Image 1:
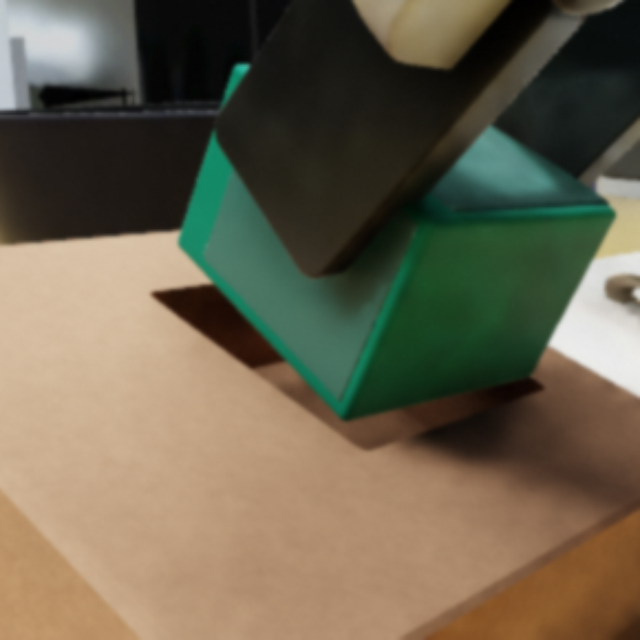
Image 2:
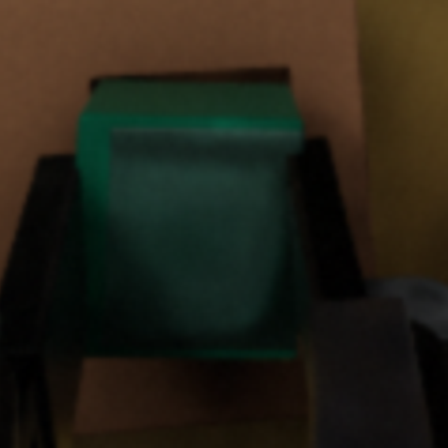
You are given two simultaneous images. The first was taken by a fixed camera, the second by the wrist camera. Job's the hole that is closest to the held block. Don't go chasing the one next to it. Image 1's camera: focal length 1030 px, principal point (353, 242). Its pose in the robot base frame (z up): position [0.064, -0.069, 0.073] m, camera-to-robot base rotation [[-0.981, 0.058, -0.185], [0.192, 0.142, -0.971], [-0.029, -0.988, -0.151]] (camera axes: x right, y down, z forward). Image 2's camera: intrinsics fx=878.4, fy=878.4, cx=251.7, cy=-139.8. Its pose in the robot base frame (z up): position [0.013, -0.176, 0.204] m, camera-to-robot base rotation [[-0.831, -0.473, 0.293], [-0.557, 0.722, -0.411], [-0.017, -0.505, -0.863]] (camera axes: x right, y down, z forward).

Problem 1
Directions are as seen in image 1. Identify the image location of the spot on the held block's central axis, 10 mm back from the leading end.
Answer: (383, 246)

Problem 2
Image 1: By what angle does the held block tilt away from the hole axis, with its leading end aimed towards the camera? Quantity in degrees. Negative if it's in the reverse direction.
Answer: -6.3

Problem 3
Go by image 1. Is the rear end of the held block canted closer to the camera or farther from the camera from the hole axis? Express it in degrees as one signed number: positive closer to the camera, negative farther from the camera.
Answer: 6.3

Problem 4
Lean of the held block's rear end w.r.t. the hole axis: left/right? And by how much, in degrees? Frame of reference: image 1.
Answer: 6.0° right

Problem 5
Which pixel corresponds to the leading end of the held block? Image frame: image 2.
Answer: (191, 182)

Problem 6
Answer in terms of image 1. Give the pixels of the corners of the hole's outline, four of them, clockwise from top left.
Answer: (145, 292), (343, 265), (549, 387), (364, 452)

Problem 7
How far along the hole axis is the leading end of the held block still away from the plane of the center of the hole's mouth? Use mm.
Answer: 3.9 mm

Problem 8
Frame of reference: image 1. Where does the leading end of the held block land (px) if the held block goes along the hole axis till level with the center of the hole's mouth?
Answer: (346, 340)

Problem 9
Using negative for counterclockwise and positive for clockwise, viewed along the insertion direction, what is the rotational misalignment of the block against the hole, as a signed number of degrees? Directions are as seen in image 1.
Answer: +4.6°

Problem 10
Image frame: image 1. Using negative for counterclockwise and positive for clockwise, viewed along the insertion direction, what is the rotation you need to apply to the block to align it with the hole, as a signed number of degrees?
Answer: -4.6°

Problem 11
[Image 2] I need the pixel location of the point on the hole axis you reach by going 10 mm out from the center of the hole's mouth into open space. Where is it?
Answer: (195, 191)

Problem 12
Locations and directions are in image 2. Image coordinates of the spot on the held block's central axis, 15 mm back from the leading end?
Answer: (189, 213)

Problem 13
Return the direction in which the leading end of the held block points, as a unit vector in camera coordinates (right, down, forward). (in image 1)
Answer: [-0.35, 0.84, 0.42]

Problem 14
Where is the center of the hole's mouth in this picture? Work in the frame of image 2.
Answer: (195, 181)

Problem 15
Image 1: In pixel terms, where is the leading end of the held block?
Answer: (354, 313)

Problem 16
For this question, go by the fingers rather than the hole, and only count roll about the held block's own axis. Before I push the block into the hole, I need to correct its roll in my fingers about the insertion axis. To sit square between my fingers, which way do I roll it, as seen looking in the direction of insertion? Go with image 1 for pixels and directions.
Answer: Counterclockwise

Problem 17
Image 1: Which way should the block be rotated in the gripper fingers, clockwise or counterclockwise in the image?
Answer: Counterclockwise

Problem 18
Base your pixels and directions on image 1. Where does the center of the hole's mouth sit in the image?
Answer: (351, 341)

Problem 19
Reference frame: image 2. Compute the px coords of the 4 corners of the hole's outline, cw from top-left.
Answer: (88, 77), (291, 65), (305, 287), (92, 303)

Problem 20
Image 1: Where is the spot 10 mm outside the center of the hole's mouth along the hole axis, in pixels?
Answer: (373, 270)

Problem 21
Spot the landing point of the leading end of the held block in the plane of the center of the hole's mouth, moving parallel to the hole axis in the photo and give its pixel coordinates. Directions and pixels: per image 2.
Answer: (192, 178)
